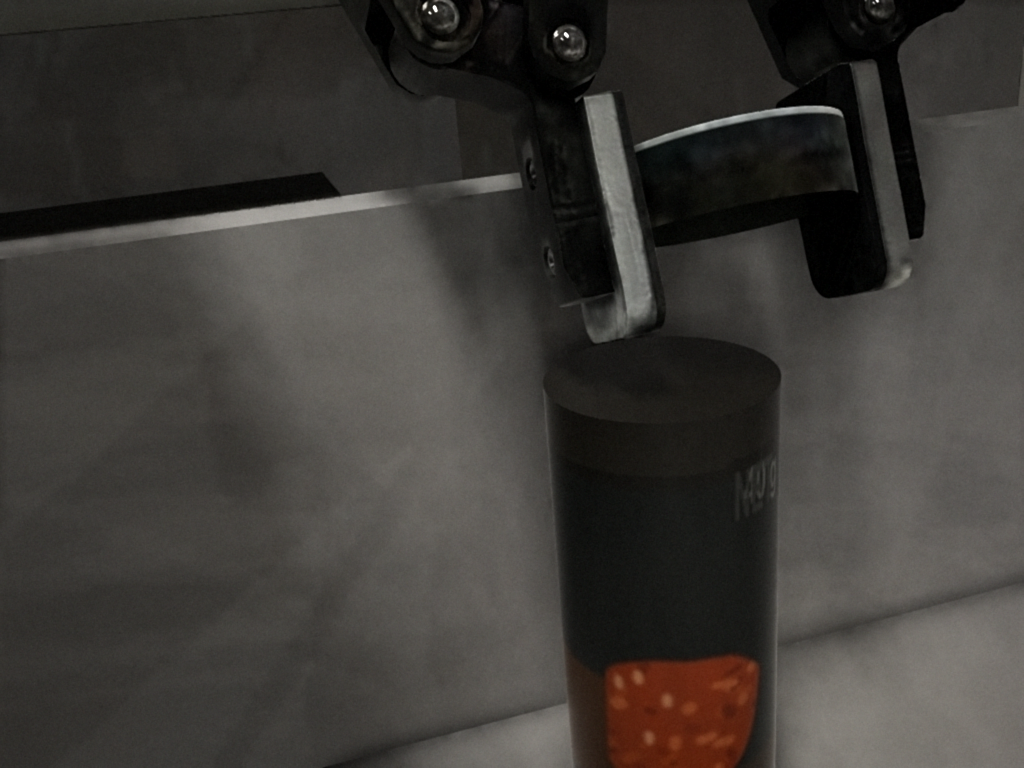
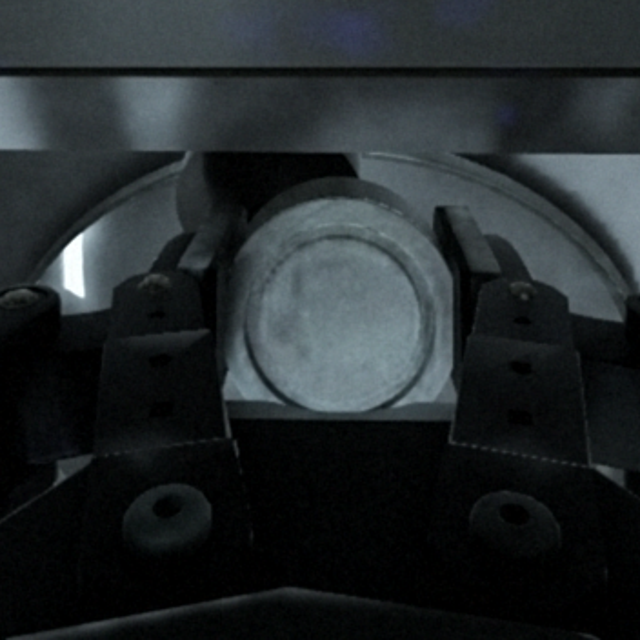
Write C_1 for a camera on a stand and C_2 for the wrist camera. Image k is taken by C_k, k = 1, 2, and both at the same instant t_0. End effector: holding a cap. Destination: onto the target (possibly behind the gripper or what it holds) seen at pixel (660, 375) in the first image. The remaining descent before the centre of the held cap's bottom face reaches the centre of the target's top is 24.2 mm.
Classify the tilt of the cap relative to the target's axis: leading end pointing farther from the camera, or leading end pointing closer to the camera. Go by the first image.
Closer
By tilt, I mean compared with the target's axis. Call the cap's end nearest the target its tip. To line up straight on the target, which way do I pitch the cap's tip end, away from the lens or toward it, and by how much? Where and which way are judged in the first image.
Away from the lens, 20°
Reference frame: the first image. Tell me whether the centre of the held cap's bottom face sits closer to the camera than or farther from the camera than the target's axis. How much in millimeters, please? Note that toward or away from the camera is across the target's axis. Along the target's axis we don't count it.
Farther, 7 mm
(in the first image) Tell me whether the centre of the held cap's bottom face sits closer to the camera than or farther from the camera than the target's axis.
Farther
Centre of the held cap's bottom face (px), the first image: (732, 222)
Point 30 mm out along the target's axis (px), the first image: (654, 200)
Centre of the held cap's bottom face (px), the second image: (338, 288)
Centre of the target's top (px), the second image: (269, 204)
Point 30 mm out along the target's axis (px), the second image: (258, 317)
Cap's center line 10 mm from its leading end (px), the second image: (339, 313)
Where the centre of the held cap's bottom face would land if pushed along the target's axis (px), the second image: (336, 201)
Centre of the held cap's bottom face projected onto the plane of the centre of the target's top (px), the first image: (732, 359)
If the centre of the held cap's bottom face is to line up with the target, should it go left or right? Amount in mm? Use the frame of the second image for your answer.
Left, 14 mm
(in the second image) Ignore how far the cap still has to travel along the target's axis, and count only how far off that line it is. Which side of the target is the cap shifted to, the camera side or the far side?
The camera side, 2 mm.
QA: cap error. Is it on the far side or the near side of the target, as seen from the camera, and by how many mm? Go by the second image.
Near side, 2 mm
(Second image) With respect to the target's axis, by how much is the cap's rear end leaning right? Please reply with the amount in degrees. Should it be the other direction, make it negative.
-1
